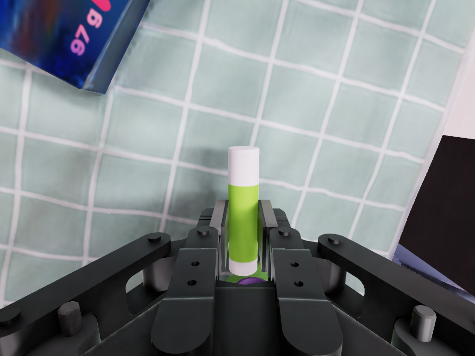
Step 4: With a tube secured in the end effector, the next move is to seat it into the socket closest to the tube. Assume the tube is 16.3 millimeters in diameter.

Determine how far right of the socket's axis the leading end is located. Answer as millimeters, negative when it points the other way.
-5.7

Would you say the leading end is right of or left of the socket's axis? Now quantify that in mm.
5.7 mm left

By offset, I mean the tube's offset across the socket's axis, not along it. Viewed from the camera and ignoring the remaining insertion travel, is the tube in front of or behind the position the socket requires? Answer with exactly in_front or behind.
behind

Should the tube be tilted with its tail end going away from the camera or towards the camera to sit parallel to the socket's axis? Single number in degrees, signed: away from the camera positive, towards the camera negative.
-2

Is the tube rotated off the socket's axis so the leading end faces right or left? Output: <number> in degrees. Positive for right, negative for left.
0
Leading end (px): (243, 268)
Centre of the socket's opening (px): (252, 287)
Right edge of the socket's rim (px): (268, 288)
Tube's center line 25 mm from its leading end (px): (243, 228)
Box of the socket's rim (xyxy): [237, 278, 268, 298]
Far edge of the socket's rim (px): (252, 278)
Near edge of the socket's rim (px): (253, 298)
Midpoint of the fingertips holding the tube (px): (243, 221)
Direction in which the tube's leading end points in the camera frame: [0.00, 0.97, 0.22]
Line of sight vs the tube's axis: 60°
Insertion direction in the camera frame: [0.00, 0.97, 0.26]
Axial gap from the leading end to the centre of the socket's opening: 7.3 mm
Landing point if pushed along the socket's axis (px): (242, 280)
